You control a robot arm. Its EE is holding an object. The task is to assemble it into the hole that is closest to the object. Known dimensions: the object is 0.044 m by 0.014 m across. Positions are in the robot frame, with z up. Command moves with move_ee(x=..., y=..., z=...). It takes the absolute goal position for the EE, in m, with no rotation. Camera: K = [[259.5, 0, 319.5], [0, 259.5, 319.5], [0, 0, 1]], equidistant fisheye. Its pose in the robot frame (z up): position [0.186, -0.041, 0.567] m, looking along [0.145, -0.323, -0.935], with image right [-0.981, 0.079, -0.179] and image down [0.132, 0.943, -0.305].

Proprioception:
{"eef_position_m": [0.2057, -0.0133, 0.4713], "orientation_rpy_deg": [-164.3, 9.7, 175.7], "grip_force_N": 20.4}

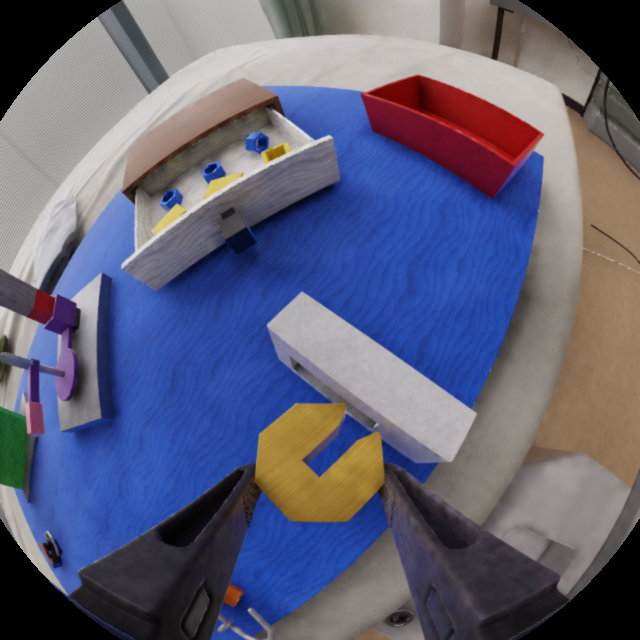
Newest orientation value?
[-164.3, 9.7, 175.7]
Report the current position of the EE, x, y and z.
[0.2057, -0.0133, 0.4713]
